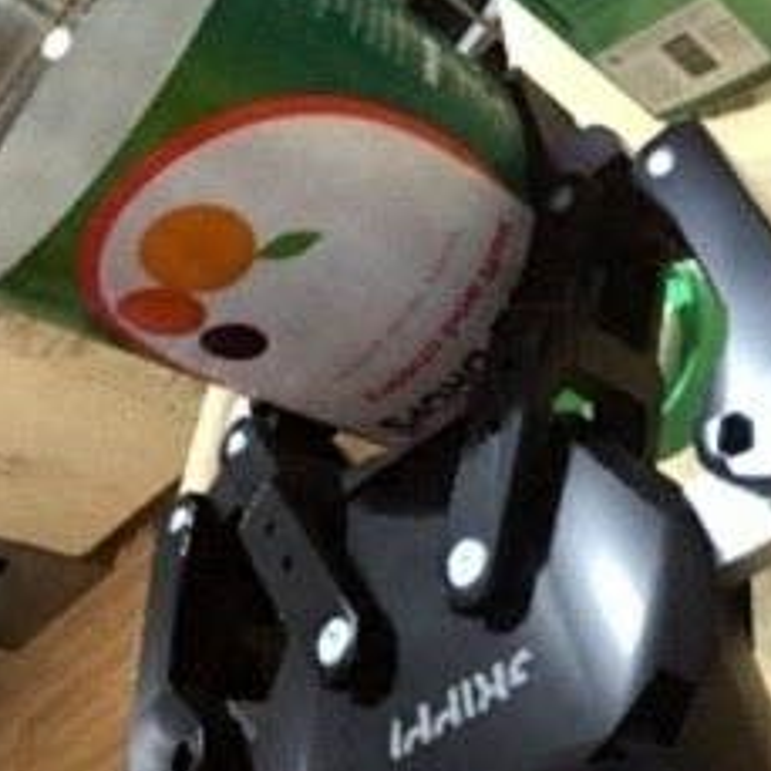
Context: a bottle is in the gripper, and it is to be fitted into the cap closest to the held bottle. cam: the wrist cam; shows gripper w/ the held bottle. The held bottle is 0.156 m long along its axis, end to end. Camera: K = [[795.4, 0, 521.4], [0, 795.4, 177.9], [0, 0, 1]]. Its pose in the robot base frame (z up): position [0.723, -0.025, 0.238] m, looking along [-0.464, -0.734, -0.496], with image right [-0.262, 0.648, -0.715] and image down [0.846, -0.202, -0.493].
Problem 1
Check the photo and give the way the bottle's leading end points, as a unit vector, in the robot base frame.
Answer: [-0.05, -0.13, -0.99]

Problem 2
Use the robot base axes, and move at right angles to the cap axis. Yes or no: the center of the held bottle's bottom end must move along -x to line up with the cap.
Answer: Yes

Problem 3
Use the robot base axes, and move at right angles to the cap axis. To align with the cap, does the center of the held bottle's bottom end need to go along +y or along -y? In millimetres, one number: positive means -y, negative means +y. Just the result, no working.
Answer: 1.0

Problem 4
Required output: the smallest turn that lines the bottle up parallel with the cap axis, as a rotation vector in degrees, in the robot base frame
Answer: [7, -3, 0]

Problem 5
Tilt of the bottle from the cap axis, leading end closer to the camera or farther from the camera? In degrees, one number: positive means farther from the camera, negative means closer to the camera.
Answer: 8

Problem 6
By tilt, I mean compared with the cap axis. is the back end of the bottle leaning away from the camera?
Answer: no

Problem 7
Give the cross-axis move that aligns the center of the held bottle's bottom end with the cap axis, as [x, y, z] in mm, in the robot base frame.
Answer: [-7.0, -1.0, 0.0]
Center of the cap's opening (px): [616, 344]
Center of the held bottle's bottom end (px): [600, 360]
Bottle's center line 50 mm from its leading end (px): [478, 289]
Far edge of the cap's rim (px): [563, 314]
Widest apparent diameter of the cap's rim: 199 px
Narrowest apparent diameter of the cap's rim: 134 px
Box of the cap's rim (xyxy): [547, 256, 697, 441]
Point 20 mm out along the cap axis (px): [568, 315]
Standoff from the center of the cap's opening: 5.7 mm
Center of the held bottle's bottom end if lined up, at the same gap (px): [603, 336]
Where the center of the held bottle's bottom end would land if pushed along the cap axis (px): [614, 368]
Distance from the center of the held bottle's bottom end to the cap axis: 7.1 mm
